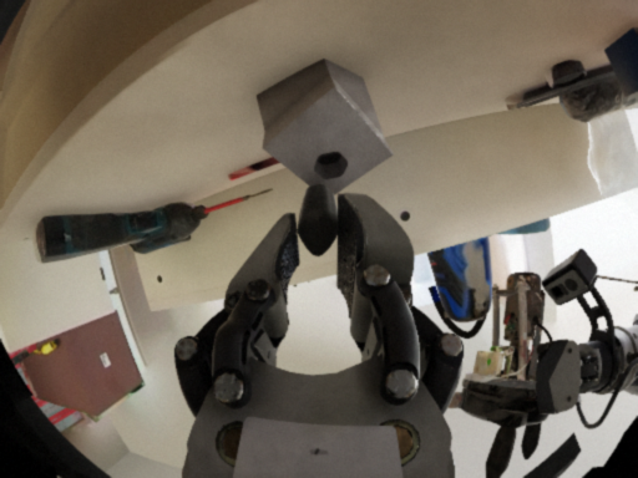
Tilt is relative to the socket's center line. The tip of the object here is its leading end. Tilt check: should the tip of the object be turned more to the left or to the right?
left

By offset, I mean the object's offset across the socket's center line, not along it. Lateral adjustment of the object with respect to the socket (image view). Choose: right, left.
Right

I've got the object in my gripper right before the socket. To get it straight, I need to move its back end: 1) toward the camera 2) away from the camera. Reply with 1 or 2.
2

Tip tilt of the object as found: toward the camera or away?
As found, the tip is tilted 12° away from the camera.

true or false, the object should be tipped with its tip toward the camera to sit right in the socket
true

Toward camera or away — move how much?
11.0 mm toward the camera.

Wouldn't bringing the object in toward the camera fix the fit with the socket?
Yes

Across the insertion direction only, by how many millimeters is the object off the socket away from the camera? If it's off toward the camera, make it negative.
+11.0 mm
